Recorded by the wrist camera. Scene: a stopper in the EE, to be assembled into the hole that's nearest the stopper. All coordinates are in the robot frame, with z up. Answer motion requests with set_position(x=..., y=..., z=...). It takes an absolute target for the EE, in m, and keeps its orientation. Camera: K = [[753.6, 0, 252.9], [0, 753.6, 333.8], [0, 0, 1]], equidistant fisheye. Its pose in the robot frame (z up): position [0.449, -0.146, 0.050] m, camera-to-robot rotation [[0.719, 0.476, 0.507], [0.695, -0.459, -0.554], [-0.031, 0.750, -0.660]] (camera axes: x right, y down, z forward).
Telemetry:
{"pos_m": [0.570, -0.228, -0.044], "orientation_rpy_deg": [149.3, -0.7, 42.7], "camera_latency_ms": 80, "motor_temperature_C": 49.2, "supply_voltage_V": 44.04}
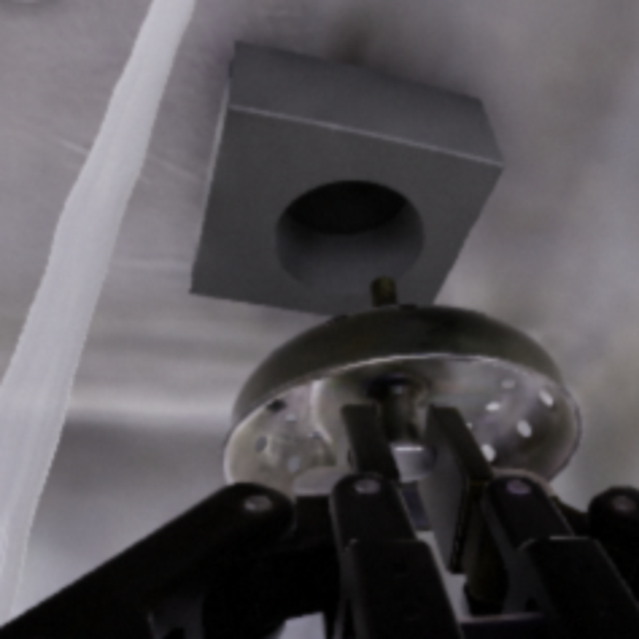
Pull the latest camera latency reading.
80 ms
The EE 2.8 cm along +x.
set_position(x=0.598, y=-0.228, z=-0.044)
